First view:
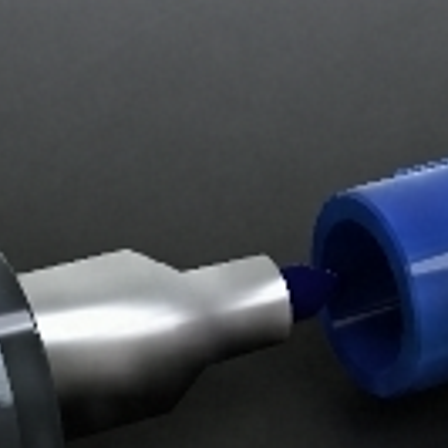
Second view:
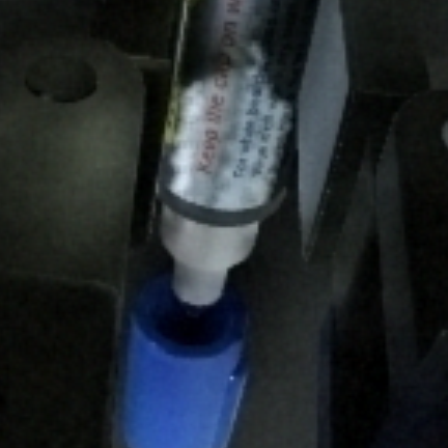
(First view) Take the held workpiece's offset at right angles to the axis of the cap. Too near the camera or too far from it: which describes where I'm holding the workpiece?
Too near the camera.
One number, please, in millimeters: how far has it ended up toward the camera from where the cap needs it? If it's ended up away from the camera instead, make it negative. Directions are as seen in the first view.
+1 mm
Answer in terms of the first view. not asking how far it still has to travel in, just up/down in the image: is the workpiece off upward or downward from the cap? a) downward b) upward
b
